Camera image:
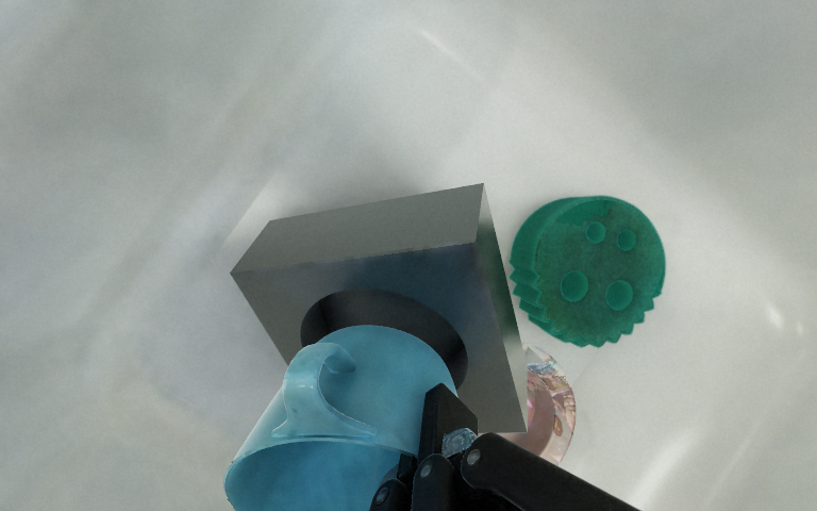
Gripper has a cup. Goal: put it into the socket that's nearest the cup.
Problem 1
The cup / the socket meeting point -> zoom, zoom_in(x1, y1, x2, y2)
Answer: zoom_in(200, 111, 600, 511)
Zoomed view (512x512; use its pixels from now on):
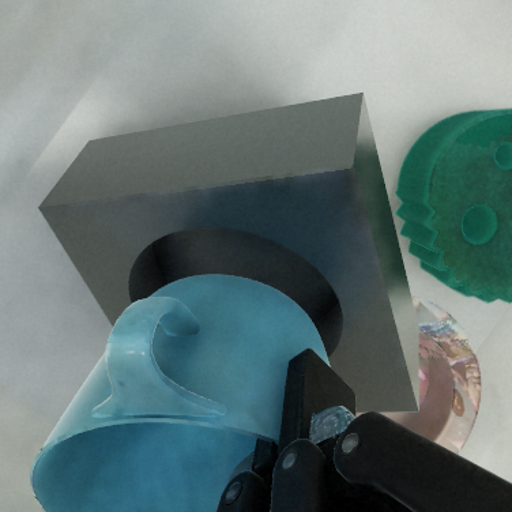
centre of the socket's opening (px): [233, 311]
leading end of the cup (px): [229, 332]
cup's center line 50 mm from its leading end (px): [205, 463]
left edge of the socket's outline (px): [128, 279]
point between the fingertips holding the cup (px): [309, 380]
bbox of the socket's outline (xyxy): [128, 227, 343, 379]
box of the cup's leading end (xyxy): [142, 271, 316, 383]
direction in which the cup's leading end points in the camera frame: [0.10, -0.62, 0.78]
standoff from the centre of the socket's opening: 6.2 mm
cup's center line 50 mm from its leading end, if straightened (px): [191, 458]
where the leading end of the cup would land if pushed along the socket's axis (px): [233, 319]

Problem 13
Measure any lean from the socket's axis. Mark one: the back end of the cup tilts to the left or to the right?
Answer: right

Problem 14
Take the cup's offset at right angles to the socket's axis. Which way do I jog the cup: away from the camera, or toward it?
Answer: toward
